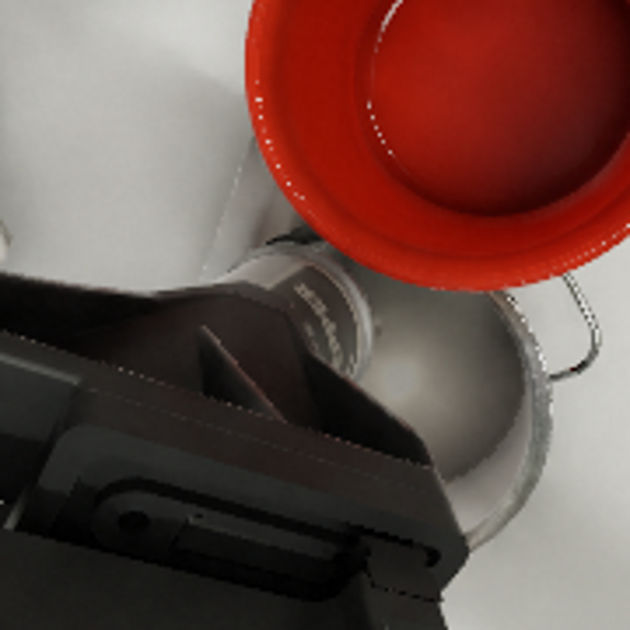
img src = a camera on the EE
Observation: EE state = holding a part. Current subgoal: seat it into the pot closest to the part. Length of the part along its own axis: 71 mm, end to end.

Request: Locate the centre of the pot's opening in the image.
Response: [358, 400]
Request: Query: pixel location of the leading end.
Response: [293, 326]
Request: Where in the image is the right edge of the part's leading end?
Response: [376, 336]
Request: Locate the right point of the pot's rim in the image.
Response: [535, 421]
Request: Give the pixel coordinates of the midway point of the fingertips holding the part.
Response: [218, 366]
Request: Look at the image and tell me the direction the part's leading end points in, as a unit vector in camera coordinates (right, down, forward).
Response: [0.42, -0.18, 0.89]
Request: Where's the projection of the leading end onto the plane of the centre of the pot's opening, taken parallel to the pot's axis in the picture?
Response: [298, 322]
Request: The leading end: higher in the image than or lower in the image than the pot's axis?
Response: higher
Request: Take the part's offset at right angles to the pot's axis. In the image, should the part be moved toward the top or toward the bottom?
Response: Bottom
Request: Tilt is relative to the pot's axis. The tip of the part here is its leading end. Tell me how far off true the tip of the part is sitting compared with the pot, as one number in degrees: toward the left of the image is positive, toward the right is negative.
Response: -5°
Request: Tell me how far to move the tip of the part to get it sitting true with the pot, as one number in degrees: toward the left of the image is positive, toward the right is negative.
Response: 5°
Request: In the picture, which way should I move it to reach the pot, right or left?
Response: right
